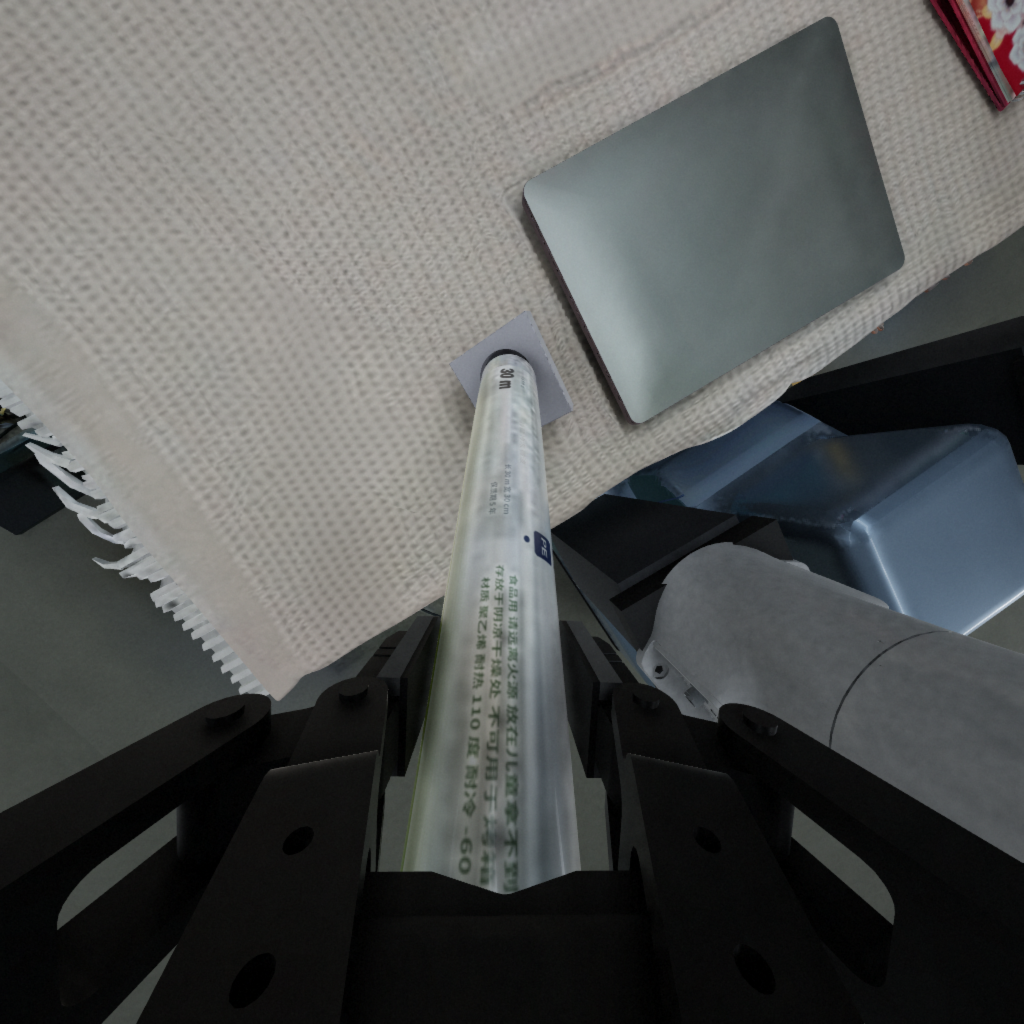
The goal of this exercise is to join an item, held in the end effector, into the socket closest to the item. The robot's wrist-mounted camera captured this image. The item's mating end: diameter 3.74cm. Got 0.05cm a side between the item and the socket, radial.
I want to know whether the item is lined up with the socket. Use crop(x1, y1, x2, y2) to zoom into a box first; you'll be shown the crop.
crop(390, 310, 580, 500)
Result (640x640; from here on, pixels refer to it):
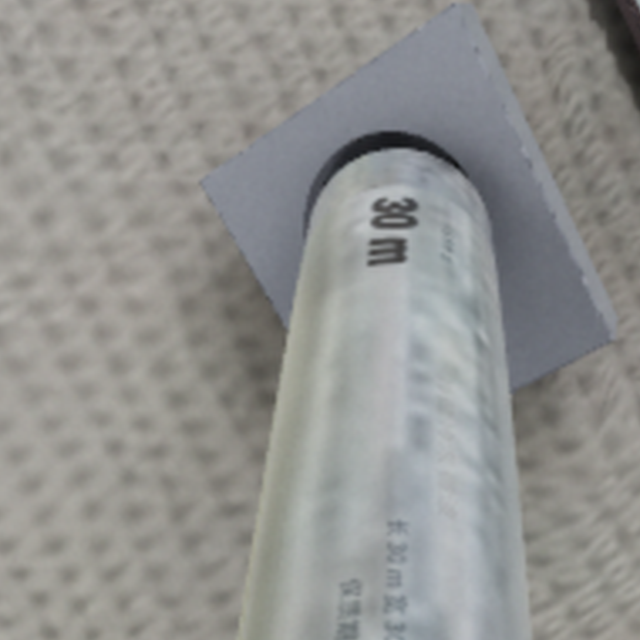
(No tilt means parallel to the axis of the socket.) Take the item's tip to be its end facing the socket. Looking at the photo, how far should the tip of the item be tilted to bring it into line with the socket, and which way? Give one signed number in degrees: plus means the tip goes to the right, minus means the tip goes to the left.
10°
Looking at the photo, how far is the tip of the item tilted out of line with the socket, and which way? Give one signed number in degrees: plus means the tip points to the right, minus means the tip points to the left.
-10°
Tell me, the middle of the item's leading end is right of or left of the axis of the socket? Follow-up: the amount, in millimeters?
2.9 mm right
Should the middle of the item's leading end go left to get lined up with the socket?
Yes
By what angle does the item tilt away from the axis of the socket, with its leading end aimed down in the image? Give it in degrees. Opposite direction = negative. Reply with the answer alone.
-17
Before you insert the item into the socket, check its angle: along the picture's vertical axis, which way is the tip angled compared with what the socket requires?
Up
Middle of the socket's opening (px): [392, 234]
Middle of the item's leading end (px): [400, 239]
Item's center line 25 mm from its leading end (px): [397, 303]
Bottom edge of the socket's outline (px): [393, 328]
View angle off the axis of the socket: 15°
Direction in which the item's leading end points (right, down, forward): [0.01, -0.75, 0.66]
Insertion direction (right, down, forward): [0.20, -0.51, 0.84]
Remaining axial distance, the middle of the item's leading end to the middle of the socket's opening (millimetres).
Can't tell exactly at this size: roughly 1 to 26 mm. A closer look would settle it.
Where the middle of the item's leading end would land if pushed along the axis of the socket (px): [406, 235]
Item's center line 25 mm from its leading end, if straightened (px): [372, 262]
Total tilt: 20°
